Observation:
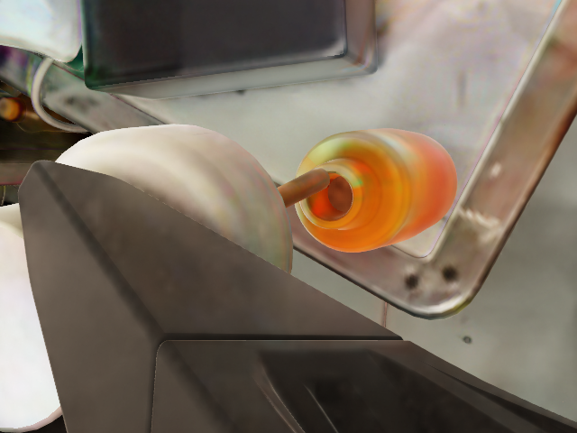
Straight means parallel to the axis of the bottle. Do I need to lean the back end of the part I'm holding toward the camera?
No.
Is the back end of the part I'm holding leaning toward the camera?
Yes.
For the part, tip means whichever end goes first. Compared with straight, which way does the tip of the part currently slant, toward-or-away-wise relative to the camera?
Away from the camera
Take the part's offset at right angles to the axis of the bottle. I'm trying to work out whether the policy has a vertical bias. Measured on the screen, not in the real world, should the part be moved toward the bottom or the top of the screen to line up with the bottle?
Bottom
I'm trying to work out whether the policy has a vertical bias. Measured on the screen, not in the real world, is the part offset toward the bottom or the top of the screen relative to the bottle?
Top
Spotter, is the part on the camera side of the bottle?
No
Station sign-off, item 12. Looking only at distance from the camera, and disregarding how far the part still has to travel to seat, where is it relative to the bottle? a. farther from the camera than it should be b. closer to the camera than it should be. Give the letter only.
a
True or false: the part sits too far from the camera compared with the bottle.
True
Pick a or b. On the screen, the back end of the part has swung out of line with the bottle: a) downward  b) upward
a
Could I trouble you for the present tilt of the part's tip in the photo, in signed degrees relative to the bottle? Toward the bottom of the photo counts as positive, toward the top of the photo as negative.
-5°
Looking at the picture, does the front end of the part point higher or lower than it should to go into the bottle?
higher
